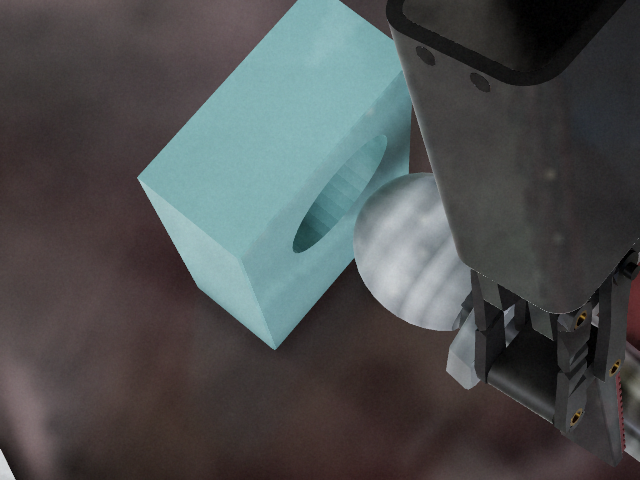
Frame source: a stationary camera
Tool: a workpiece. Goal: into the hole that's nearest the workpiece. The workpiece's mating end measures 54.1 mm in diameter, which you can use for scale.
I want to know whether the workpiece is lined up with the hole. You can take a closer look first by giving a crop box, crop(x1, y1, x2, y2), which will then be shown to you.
crop(250, 50, 500, 300)
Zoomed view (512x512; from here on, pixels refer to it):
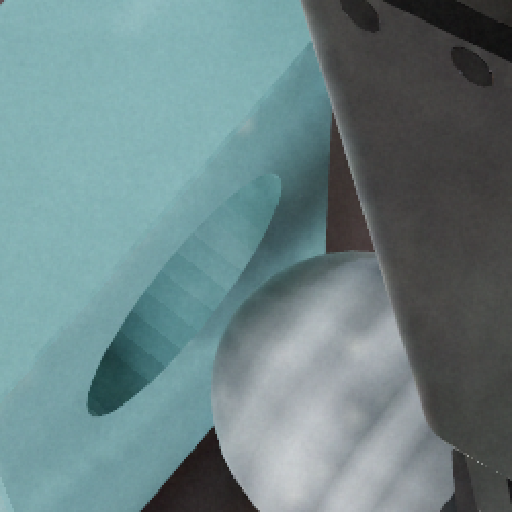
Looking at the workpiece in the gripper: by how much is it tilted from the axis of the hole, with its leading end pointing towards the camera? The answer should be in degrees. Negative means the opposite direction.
-2
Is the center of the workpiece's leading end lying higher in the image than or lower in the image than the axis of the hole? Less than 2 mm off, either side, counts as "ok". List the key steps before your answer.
Leading end at (244, 308), hole at (185, 296)
Gap along the axis ≈ 10.5 mm
Pushed straight in, it lands at (199, 273)
Its miss has a component of 26.8 px up in the image
Scale that way ≈ 5.51 px/mm
Offset = 26.8 / 5.51 = 4.9 mm
Final answer: Higher
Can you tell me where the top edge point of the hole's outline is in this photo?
(278, 176)
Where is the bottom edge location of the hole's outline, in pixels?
(92, 415)
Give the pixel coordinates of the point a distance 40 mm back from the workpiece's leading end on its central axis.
(416, 443)
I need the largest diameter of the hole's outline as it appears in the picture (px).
302 px
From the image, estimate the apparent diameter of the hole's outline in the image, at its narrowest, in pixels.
67 px
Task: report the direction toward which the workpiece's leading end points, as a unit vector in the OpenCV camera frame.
[-0.76, -0.61, 0.25]
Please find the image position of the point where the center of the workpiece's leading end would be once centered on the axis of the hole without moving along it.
(229, 331)
